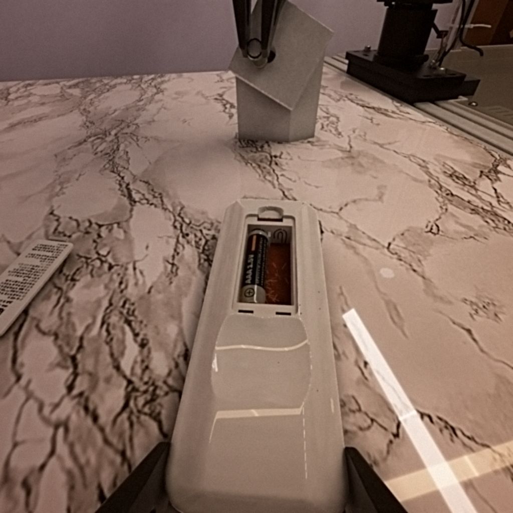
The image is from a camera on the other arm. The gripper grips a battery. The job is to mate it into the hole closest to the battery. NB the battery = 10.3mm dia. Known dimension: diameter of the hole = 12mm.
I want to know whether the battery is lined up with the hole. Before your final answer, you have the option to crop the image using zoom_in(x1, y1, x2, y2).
zoom_in(220, 20, 320, 120)
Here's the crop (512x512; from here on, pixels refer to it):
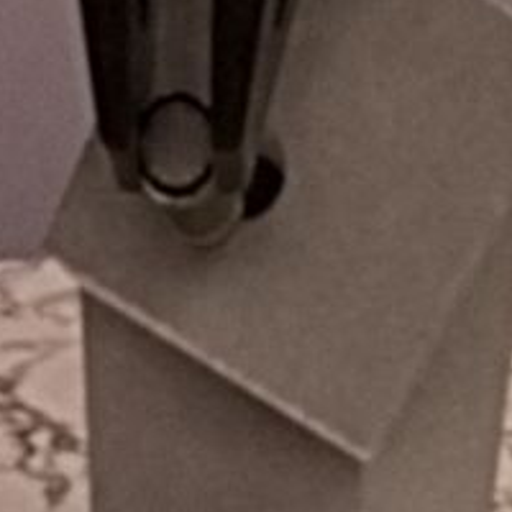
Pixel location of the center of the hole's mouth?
(242, 168)
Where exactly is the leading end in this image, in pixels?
(206, 208)
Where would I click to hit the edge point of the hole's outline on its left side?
(198, 169)
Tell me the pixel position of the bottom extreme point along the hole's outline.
(241, 220)
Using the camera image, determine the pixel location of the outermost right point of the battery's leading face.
(243, 207)
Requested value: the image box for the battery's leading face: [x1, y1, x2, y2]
[170, 163, 243, 251]
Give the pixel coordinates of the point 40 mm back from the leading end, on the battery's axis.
(178, 148)
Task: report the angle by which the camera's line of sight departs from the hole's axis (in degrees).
9°
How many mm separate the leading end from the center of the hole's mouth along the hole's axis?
Unclear when looking along the axis: roughly 0 to 20 mm. A side view would settle it.
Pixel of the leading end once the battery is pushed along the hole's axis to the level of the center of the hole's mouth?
(207, 209)
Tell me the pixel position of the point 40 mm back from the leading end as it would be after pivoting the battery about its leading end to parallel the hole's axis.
(186, 150)
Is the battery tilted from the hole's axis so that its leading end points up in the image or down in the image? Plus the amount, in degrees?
0°
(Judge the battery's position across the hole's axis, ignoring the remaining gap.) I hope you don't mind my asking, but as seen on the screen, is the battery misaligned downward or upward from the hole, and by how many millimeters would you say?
Downward, 4.7 mm
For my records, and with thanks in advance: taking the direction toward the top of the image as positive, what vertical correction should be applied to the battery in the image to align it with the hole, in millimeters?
+4.7 mm
